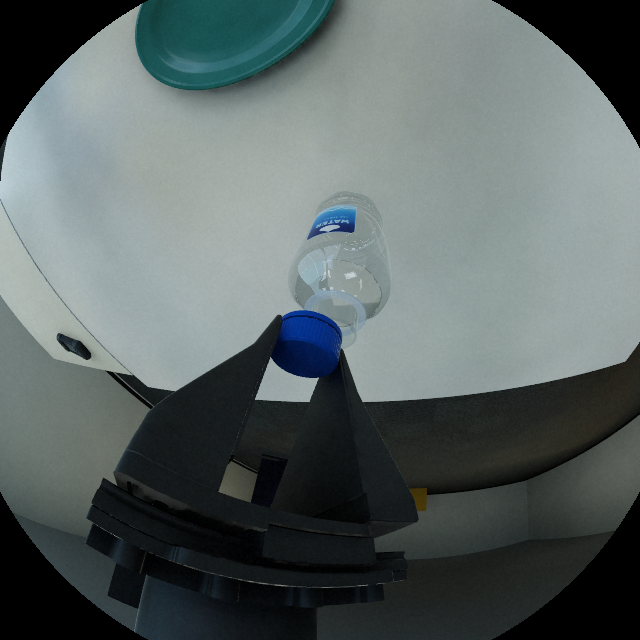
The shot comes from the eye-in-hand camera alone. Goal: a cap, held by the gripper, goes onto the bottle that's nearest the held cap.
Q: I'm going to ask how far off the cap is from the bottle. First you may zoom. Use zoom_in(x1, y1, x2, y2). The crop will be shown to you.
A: zoom_in(240, 240, 380, 380)
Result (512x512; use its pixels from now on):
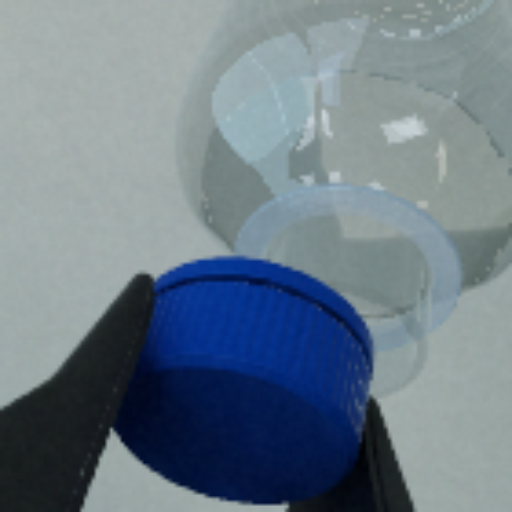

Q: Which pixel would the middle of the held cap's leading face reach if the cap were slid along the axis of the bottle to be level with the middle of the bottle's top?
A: (259,319)

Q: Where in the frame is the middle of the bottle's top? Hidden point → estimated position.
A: (335,346)

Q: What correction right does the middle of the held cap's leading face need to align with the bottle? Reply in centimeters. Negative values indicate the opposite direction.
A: 1.02

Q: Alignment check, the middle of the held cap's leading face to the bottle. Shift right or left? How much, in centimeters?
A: 1.02 cm right

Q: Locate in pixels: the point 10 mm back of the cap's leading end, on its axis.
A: (237,406)

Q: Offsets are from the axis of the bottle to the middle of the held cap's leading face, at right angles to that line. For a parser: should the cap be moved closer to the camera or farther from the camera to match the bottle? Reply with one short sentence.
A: It should be moved farther from the camera.

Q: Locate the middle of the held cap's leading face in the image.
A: (254,342)

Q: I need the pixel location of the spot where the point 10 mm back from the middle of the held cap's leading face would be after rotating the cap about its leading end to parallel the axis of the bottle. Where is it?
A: (239,406)

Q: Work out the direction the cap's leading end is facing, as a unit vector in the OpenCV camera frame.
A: [0.17, -0.72, 0.67]

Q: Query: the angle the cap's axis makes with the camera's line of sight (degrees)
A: 51.5

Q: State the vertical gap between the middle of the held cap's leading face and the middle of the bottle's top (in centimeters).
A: 0.39

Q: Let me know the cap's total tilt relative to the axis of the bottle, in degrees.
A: 1.2
